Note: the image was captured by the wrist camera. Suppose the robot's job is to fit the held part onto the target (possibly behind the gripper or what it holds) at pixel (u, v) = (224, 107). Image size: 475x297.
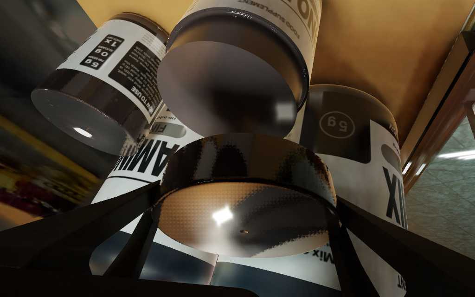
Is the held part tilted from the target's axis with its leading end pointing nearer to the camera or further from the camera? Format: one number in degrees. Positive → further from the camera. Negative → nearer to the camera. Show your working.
Leading end at (246, 189)
20 mm back along its center line: (244, 222)
If it were straight, that would be at (236, 223)
The difference has a component of 2.0 px nearer to the camera
At about 0.52 px/mm, that's 2.0 / 0.52 = 3.8 mm
Its rear end leans asin(3.8 / 20) = 11° that way, so its leading end points further from the camera
=> 11

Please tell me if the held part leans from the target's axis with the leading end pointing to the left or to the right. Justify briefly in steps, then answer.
Leading end at (246, 189)
20 mm back along its center line: (244, 222)
If it were straight, that would be at (236, 223)
The difference has a component of 6.5 px to the right
At about 1.91 px/mm, that's 6.5 / 1.91 = 3.4 mm
Its rear end leans asin(3.4 / 20) = 10° that way, so its leading end points to the left
=> left

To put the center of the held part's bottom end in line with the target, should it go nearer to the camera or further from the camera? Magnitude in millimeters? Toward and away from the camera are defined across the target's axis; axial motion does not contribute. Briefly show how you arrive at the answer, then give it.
Leading end at (246, 189), target at (224, 107)
Gap along the axis ≈ 37.5 mm
Pushed straight on, it lands at (260, 137)
Its miss has a component of 16.8 px further from the camera
Scale that way ≈ 0.97 px/mm
Offset = 16.8 / 0.97 = 17.3 mm
=> nearer, 17.3 mm

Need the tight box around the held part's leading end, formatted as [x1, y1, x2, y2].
[164, 131, 331, 222]

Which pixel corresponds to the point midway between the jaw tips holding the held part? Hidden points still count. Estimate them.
(245, 196)

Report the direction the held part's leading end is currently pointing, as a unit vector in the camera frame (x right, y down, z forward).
[0.07, -0.75, 0.66]

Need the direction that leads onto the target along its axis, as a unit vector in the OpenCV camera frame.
[0.27, -0.82, 0.51]
